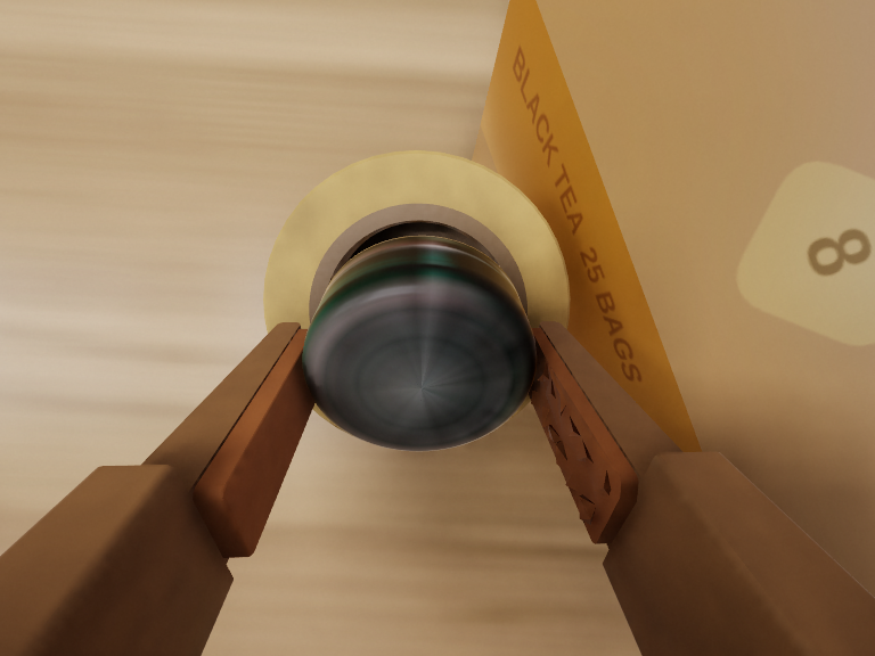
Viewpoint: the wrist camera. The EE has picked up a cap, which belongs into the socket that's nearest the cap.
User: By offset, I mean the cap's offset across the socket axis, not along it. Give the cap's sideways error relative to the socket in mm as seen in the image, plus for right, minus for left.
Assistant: +1 mm

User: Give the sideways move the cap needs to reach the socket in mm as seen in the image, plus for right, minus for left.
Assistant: -1 mm

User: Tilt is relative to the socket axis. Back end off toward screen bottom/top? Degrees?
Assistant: Toward screen bottom, 20°

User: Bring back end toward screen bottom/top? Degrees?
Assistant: Toward screen top, 20°
